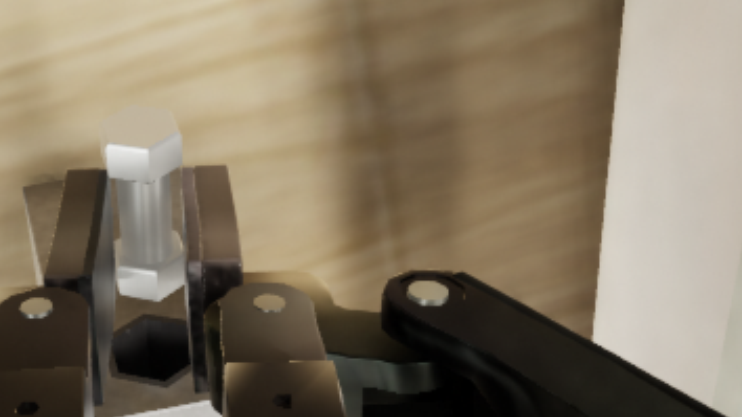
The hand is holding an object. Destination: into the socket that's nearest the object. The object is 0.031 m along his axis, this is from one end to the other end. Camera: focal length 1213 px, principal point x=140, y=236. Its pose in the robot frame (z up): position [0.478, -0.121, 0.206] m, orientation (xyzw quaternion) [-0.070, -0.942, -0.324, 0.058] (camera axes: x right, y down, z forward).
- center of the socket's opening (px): x=154, y=349
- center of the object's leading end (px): x=150, y=278
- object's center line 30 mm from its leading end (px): x=139, y=132
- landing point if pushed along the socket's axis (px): x=153, y=322
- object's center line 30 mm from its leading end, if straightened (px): x=138, y=130
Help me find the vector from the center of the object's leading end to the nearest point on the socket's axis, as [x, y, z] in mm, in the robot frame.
[0.9, 0.0, 6.7]
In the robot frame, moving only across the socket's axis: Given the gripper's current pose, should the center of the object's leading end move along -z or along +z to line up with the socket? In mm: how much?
+z, 6.7 mm
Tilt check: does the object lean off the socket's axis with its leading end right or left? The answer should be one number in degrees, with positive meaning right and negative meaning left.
0
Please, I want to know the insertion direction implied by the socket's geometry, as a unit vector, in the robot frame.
[0.03, 1.00, 0.00]
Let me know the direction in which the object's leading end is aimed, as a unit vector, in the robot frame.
[0.03, 1.00, -0.02]
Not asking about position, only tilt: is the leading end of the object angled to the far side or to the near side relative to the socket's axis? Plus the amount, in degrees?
far side, 1°
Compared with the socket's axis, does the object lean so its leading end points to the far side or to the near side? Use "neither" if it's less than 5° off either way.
neither
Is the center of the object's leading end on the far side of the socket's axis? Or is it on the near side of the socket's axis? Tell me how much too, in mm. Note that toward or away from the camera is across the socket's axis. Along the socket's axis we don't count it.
far side, 6.7 mm
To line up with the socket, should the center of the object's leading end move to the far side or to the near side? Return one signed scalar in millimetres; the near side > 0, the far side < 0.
6.7
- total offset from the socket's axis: 6.7 mm
